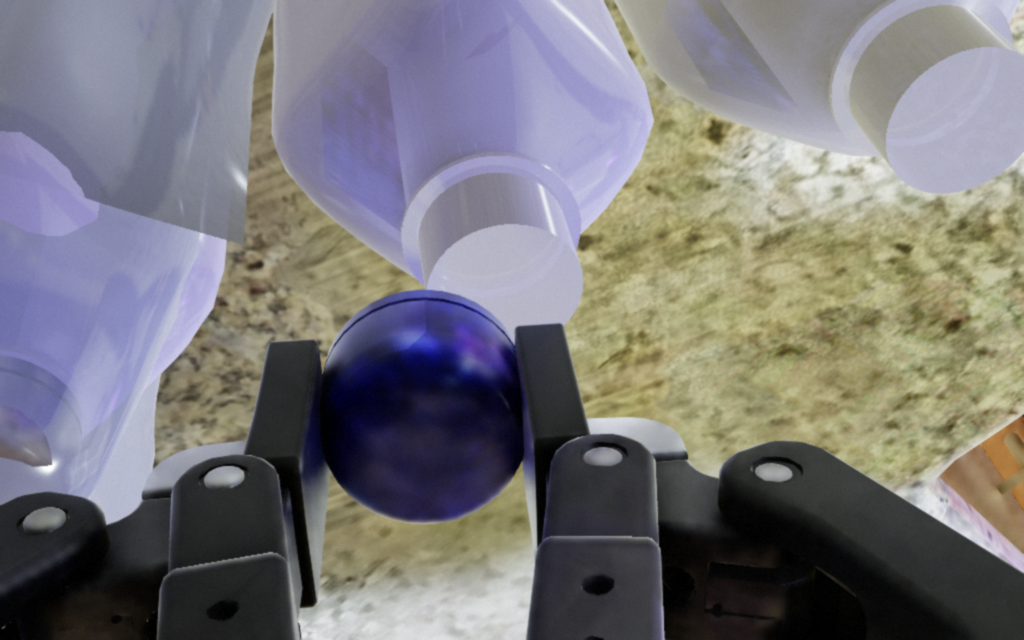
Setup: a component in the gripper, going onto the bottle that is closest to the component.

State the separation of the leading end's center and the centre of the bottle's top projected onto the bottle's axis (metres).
0.0162 m
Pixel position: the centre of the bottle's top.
(505, 291)
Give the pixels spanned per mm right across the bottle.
6.1
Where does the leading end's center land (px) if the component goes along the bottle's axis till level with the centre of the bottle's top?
(416, 318)
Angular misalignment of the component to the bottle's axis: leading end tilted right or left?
right
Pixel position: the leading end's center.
(424, 381)
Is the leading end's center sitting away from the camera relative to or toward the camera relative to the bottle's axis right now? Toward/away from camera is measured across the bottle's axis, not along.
away
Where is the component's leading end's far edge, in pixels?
(439, 466)
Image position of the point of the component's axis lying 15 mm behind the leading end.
(424, 428)
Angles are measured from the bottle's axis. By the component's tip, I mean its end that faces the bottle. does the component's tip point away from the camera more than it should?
yes
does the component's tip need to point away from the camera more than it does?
no
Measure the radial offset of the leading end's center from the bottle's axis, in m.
0.0154 m
